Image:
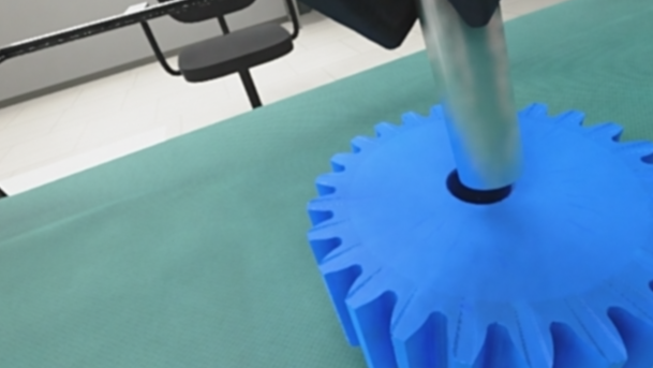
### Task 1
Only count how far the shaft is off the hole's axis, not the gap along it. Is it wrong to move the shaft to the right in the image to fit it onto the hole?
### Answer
Yes
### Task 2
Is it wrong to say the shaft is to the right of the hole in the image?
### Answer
No
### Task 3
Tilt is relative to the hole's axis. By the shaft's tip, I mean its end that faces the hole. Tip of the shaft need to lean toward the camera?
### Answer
No
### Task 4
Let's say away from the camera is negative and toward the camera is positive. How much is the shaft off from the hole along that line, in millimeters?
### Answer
+7 mm
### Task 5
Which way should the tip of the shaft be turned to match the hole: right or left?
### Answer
Left
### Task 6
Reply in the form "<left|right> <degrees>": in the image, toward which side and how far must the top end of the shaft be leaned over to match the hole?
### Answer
right 13
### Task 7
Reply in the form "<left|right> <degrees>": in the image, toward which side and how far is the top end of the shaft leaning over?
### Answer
left 13
